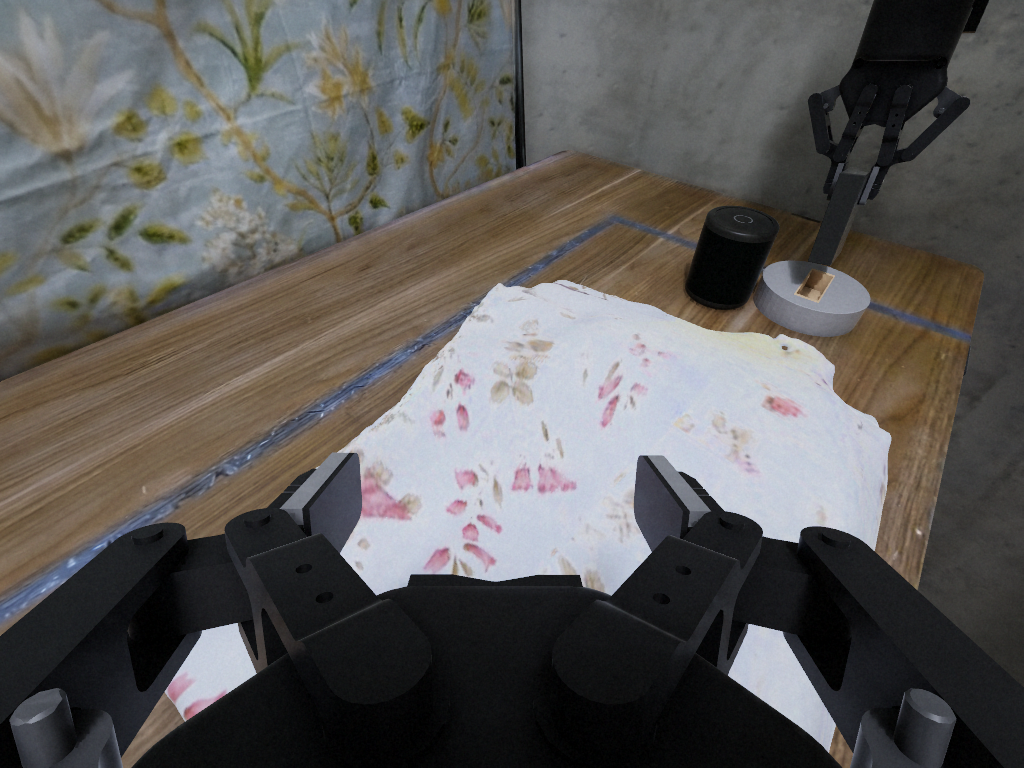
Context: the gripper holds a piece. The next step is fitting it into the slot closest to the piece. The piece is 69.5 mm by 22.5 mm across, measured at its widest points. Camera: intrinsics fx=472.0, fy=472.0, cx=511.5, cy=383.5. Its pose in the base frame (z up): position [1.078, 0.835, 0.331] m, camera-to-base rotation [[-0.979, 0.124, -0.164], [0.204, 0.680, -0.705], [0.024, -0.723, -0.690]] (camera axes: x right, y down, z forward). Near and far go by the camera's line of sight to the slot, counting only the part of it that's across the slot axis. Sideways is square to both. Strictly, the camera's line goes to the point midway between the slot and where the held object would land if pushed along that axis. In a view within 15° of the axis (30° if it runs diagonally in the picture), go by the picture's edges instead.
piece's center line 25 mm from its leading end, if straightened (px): (835,236)

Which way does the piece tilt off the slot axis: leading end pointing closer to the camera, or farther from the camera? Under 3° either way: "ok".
closer

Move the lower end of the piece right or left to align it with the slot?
right

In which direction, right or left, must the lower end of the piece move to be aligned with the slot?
right

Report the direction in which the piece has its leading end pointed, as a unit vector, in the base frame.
[0.05, 0.20, -0.98]
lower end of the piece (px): (824,257)

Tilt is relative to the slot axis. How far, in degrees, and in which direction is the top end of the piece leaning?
7° to the left

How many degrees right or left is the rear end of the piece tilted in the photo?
7° left.

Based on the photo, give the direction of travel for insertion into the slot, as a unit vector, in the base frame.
[0.00, 0.00, -1.00]
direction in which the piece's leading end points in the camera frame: [-0.03, 0.85, 0.53]

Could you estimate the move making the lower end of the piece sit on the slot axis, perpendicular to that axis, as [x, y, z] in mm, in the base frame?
[-5.7, 1.8, 0.0]

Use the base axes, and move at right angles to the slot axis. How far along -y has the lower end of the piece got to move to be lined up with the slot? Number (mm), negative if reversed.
-1.8
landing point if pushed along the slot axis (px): (810,284)
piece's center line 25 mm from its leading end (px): (832,235)
